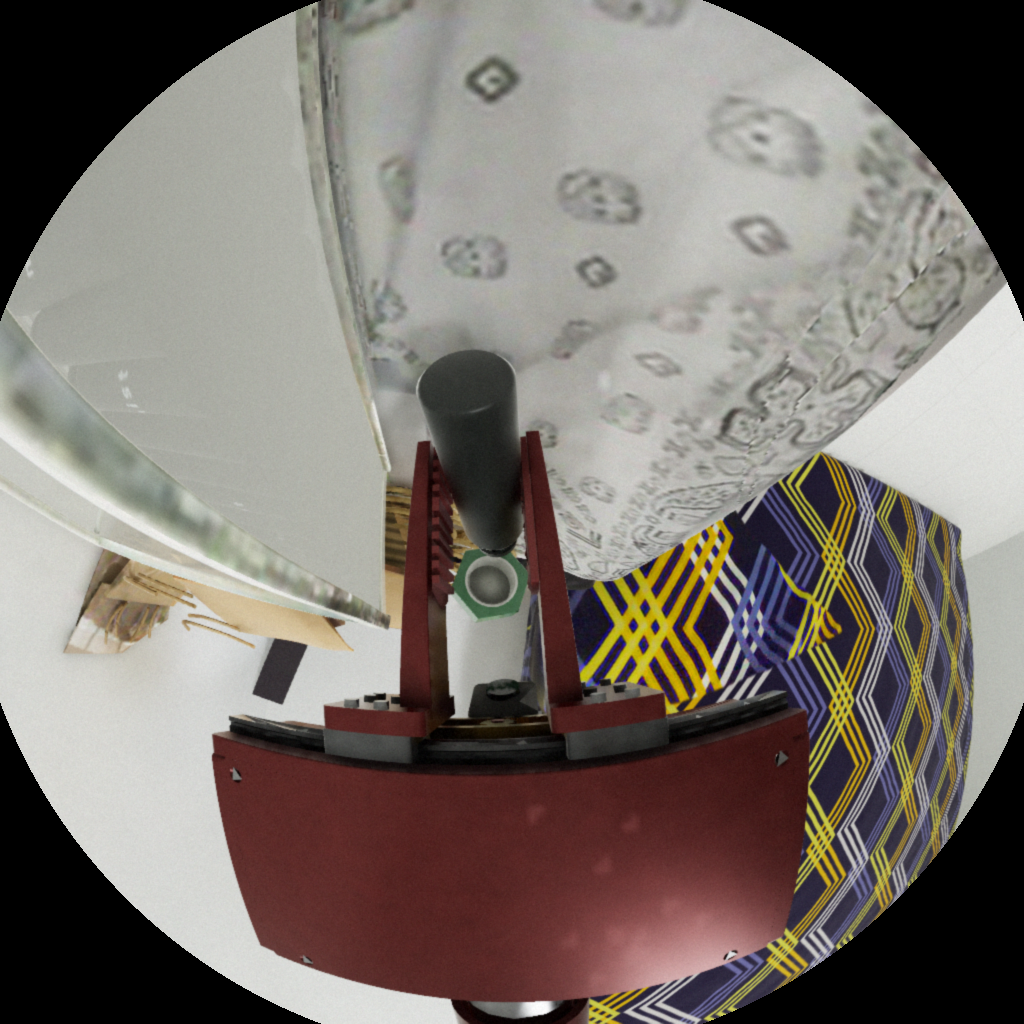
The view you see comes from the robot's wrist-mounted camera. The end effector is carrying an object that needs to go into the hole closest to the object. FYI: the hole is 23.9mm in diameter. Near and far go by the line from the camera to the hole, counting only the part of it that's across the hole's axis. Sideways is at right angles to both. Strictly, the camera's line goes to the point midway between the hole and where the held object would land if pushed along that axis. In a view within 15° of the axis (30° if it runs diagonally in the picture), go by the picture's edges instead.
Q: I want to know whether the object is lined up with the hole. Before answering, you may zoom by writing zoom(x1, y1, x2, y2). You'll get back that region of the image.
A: zoom(400, 390, 660, 650)
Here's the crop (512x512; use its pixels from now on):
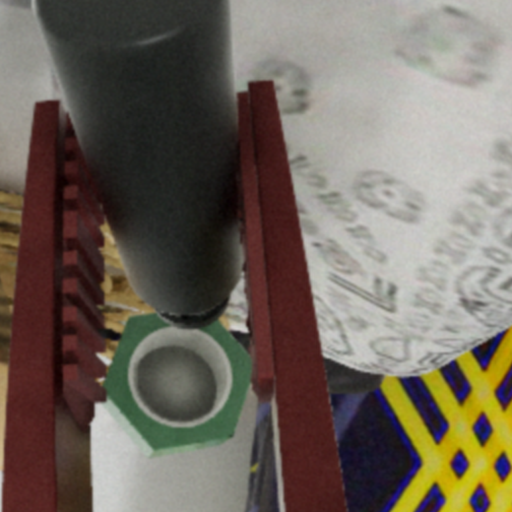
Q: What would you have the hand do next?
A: Tilt the object's tail end 15 deg to the right, pivoting on its leading end. Move the object 6 mm to the right and 8 mm nearer to the camera. Then guide it straight in.
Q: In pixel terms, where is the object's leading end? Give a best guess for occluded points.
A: [191, 294]
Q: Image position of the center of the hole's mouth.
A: [180, 375]
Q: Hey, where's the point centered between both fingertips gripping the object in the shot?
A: [161, 131]
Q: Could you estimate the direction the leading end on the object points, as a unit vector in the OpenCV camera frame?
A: [0.06, 0.49, 0.87]
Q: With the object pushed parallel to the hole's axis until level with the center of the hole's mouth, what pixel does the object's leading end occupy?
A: [172, 337]
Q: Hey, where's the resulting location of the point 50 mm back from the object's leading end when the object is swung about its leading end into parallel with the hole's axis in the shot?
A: [237, 190]
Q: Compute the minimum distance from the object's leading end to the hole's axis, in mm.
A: 10 mm
